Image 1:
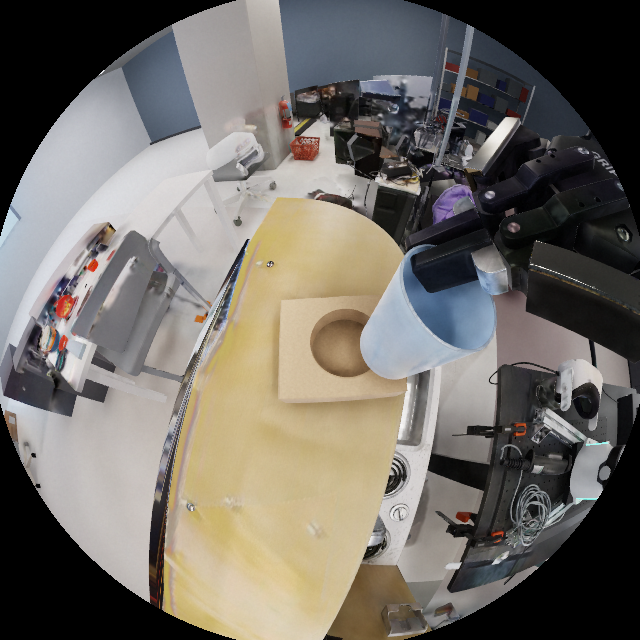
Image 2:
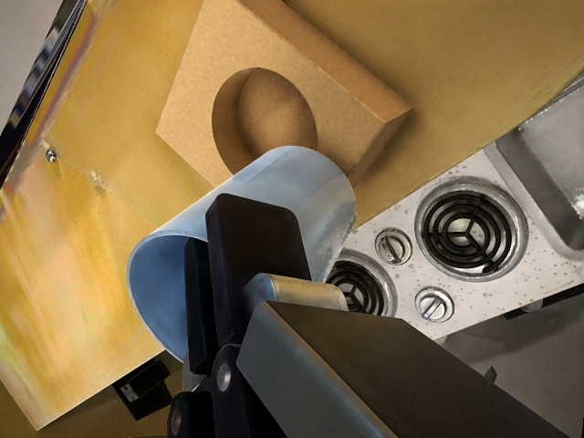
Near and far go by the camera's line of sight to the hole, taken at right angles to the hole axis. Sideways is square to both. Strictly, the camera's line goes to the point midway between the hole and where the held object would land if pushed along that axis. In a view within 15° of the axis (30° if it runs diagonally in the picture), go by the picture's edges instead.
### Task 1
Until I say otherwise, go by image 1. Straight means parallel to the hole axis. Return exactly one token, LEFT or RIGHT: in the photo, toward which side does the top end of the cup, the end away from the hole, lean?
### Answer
RIGHT
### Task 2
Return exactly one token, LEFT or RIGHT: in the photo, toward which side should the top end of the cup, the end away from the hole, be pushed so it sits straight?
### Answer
LEFT
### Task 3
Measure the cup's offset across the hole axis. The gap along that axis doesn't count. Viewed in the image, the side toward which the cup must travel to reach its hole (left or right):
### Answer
Left
